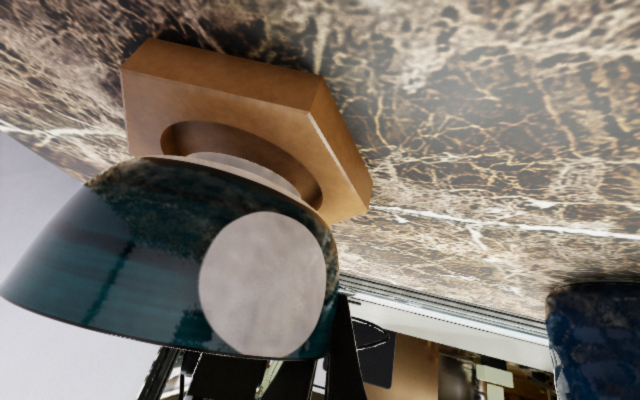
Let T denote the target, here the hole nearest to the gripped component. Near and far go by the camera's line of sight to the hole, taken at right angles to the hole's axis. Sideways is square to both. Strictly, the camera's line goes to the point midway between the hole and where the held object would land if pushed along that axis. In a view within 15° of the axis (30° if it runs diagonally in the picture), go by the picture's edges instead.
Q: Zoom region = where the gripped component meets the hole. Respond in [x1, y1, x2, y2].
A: [20, 0, 380, 360]
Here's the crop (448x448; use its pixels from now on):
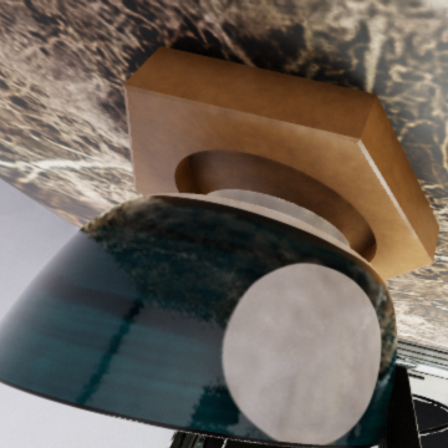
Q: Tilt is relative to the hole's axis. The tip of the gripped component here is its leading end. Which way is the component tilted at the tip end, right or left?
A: Left
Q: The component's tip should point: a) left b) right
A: b
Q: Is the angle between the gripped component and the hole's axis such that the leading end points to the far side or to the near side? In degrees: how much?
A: 5° to the near side
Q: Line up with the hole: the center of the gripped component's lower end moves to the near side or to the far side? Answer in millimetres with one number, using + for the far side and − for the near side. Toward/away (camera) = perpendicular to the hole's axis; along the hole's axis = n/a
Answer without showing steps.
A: +4.9
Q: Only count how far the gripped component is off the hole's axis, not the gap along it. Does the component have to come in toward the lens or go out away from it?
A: out
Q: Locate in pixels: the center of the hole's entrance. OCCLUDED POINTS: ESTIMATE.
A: (279, 226)
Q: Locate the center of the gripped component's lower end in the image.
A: (280, 230)
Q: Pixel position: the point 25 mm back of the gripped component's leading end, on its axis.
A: (258, 289)
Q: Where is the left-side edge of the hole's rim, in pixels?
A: (175, 181)
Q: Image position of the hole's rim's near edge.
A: (303, 172)
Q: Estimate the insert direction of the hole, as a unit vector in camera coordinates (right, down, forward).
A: [0.24, -0.85, 0.47]
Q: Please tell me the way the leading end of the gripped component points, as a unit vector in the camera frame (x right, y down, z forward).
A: [0.22, -0.90, 0.37]
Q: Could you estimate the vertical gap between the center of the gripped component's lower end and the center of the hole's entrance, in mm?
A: 3.9
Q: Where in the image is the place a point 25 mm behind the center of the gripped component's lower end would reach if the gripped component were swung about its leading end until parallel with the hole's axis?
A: (254, 286)
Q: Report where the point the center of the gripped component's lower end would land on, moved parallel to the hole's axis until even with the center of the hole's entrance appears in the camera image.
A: (283, 222)
